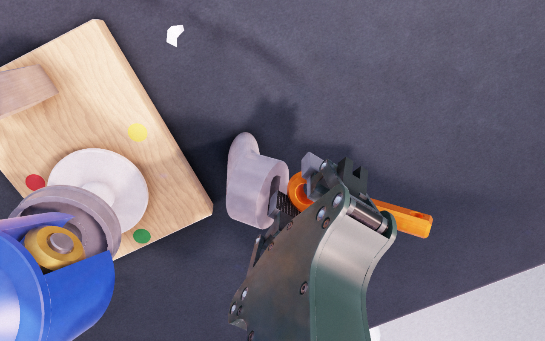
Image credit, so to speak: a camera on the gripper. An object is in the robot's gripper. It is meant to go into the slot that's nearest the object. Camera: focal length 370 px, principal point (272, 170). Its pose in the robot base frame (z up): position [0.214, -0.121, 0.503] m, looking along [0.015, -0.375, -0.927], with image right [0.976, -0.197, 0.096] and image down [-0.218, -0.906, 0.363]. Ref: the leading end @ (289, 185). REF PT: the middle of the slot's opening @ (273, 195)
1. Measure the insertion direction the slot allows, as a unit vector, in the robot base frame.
[-0.80, 0.26, -0.54]
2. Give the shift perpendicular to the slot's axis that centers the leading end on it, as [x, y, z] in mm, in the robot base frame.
[-2.8, -9.5, -0.4]
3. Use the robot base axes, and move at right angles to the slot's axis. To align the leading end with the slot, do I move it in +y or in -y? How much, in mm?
-y, 9.5 mm
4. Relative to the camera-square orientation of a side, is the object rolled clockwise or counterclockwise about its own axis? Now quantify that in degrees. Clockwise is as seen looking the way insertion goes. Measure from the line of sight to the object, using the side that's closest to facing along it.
counterclockwise, 22°
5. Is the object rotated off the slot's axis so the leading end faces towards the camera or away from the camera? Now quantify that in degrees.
away, 1°
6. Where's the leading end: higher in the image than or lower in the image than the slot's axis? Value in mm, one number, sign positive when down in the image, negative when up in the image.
-8.8
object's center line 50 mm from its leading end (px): (371, 209)
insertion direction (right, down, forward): [-0.88, -0.26, 0.39]
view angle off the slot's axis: 68°
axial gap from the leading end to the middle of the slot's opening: 9.8 mm
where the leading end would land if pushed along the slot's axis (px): (275, 181)
